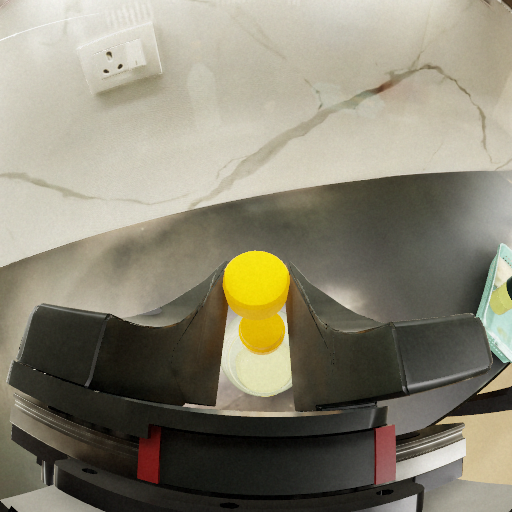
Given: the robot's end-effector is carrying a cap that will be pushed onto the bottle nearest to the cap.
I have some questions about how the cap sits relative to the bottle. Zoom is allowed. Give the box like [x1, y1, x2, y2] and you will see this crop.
[190, 250, 330, 390]
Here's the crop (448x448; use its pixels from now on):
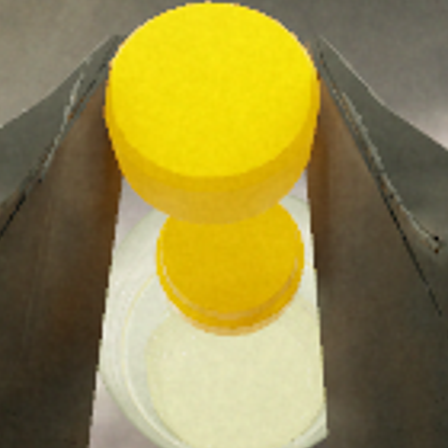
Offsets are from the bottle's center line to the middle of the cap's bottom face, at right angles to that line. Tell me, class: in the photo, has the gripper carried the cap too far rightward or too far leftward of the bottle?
It has carried it too far leftward.
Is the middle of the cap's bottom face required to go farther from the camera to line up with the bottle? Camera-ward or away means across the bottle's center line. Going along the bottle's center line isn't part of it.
No
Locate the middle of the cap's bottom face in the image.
(212,132)
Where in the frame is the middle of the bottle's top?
(229,245)
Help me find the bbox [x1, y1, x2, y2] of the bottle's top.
[162, 183, 297, 311]
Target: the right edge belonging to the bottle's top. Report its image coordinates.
(298,240)
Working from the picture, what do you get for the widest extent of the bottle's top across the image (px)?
137 px
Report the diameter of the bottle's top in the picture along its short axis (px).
128 px
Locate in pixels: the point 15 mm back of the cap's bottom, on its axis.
(210,88)
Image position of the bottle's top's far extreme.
(225,182)
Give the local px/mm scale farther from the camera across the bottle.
4.8
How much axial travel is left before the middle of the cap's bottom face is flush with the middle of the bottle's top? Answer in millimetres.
33.1 mm
